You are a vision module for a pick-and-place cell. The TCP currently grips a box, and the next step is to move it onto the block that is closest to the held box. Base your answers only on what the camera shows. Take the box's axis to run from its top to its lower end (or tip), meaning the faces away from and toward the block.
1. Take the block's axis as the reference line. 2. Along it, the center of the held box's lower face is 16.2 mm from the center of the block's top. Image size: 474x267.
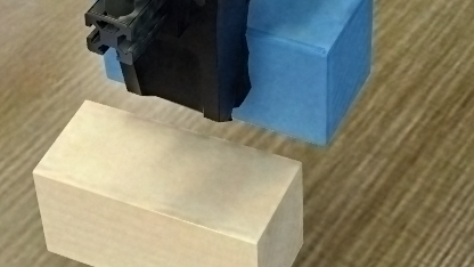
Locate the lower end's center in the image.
[236, 76]
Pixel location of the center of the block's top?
[165, 166]
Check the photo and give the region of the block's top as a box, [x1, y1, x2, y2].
[27, 97, 306, 244]
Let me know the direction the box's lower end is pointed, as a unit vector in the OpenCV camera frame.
[0.11, 0.71, 0.69]
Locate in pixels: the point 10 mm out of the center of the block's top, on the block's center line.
[163, 136]
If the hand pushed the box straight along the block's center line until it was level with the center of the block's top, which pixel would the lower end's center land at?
[237, 126]
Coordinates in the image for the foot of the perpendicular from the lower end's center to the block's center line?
[161, 117]
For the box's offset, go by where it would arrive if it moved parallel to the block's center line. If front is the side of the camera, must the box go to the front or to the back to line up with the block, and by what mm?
To the front, 13.4 mm.
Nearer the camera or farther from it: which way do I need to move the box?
Nearer the camera.
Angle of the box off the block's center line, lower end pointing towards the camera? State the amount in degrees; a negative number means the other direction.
-0.9
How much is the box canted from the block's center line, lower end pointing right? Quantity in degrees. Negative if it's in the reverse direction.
+0.8
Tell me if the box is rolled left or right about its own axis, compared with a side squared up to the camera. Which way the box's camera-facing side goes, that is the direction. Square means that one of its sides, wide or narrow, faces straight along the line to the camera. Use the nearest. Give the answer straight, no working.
left
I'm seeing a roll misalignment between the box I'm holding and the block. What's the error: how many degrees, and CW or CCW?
2.5° CW
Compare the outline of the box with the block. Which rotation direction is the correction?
Counterclockwise
